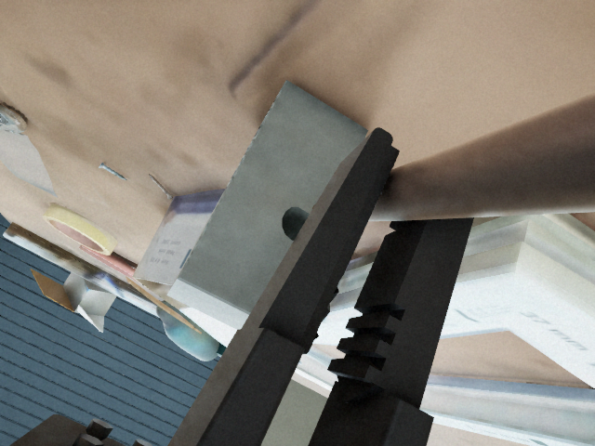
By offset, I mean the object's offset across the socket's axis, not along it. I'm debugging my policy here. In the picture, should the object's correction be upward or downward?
Downward
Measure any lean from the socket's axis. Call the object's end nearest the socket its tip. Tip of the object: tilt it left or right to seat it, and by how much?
Left by 10°
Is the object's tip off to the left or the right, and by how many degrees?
The right, 10°
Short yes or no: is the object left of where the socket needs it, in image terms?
No
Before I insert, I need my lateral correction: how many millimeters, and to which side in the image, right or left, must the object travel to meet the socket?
3.3 mm, left
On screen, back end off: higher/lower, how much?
Lower, 15°
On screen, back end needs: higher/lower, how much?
Higher, 15°
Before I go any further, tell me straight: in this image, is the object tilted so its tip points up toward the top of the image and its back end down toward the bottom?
Yes
